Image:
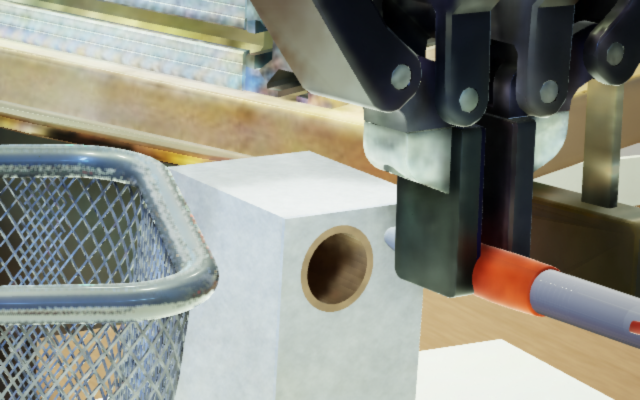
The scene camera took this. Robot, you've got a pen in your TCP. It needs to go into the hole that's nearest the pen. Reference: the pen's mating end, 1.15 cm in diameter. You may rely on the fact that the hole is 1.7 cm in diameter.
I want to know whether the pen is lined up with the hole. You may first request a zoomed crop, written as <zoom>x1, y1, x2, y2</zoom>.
<zoom>240, 120, 510, 390</zoom>
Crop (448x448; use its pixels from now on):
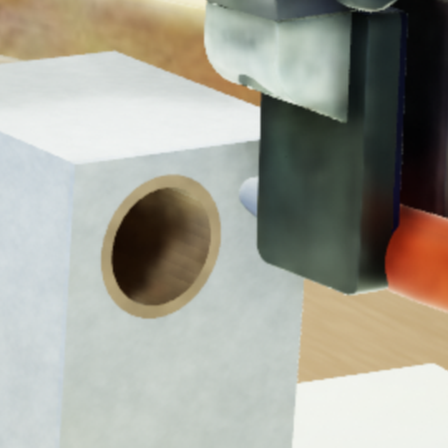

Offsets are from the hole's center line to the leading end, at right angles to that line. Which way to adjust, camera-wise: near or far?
Near.

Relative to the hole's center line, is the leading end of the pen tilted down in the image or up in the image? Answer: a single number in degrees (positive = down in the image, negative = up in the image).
2.1

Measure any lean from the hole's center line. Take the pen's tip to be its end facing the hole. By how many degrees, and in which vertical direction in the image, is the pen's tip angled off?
2.1° down

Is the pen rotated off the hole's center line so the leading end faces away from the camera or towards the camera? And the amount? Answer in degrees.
1.0° away

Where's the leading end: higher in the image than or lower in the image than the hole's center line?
Higher

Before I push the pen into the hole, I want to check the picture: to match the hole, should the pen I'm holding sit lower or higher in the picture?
lower
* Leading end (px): (249, 192)
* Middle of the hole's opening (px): (161, 246)
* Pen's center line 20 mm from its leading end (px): (340, 224)
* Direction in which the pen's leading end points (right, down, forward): [-0.58, -0.20, 0.79]
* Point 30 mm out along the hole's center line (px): (295, 306)
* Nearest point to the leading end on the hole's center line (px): (183, 256)
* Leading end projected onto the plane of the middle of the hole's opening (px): (227, 183)
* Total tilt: 2.4°
